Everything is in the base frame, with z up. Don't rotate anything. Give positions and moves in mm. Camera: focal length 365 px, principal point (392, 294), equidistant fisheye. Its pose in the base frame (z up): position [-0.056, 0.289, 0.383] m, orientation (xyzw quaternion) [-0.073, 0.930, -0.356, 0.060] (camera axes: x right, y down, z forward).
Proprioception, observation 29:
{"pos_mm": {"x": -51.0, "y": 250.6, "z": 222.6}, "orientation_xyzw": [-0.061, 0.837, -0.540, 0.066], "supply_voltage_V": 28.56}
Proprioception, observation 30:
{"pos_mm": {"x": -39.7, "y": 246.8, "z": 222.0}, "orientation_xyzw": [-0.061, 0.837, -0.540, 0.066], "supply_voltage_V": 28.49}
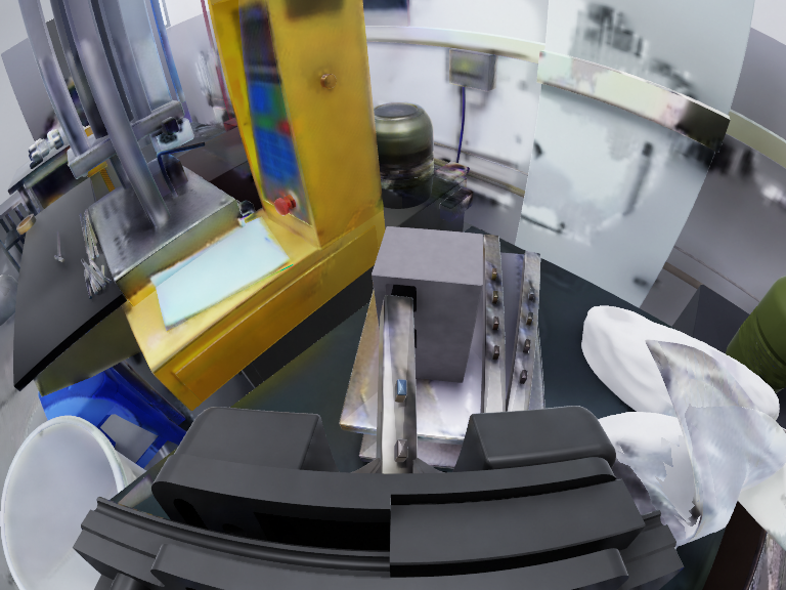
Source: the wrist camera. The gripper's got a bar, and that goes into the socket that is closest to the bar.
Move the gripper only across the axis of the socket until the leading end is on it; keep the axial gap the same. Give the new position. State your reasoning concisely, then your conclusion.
Now at {"x": -39.7, "y": 246.8, "z": 222.0}
Move by {"x": -2.1, "y": 0.0, "z": 0.2}
x: -39.7 - 2.1 = -41.8
y: 246.8 + 0.0 = 246.8
z: 222.0 + 0.2 = 222.2
Final answer: {"x": -41.8, "y": 246.8, "z": 222.2}

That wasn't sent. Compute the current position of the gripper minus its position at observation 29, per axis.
{"x": 11.3, "y": -3.8, "z": -0.6}

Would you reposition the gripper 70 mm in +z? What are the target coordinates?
{"x": -39.7, "y": 246.8, "z": 292.0}
